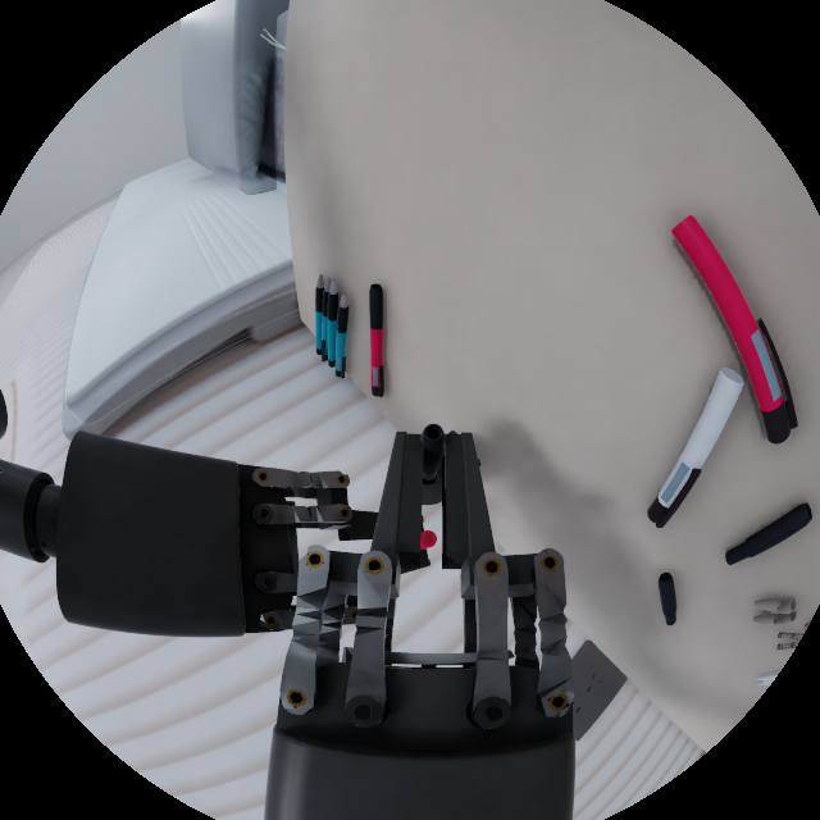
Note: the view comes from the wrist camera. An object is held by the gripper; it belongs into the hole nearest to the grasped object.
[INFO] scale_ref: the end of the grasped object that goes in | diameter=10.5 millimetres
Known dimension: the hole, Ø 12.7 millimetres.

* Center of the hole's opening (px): (427, 473)
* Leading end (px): (428, 473)
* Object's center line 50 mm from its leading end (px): (433, 432)
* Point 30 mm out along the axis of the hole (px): (429, 468)
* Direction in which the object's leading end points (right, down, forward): [0.02, 0.52, 0.85]
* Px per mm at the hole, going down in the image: 1.7

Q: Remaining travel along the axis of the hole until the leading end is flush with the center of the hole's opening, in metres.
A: Hard to tell when looking along the axis: roughly 0.000 to 0.017 m. A look from the side would help.
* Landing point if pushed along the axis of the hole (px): (428, 474)

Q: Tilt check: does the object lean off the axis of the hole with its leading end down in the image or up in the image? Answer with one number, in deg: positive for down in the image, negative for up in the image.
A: +15

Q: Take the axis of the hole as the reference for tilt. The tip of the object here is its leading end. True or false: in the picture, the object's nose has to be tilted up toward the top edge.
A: True
